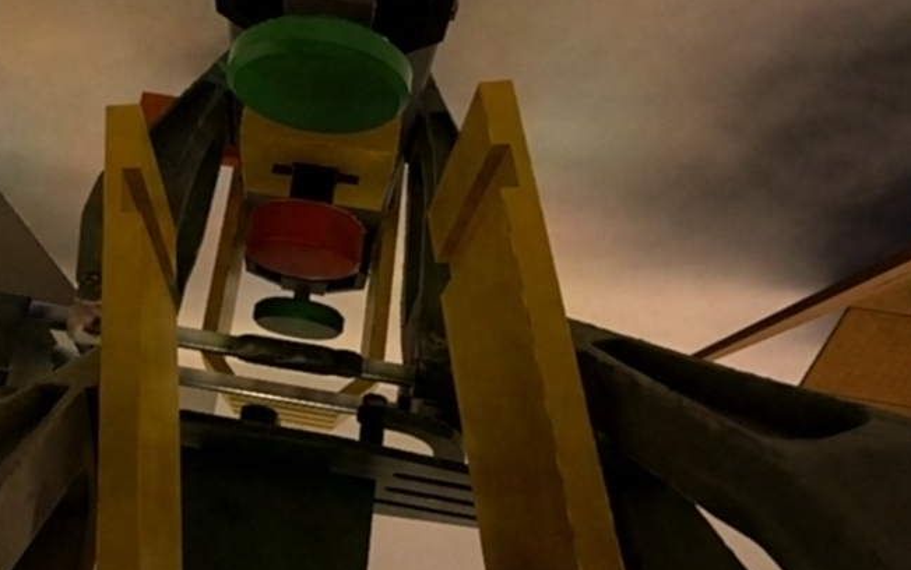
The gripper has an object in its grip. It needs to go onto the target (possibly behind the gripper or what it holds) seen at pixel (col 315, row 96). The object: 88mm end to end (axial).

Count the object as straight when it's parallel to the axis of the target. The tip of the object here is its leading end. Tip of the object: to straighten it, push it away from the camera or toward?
Toward

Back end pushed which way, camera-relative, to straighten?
Away from the camera.

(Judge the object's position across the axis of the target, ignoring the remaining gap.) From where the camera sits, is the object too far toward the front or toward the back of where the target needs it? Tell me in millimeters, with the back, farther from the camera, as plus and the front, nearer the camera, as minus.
+1.7 mm

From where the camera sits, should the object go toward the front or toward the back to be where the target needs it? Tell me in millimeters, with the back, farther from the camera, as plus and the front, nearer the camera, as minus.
-1.7 mm

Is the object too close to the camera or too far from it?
Too far

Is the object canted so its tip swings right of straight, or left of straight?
Left

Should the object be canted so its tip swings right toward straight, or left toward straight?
Right
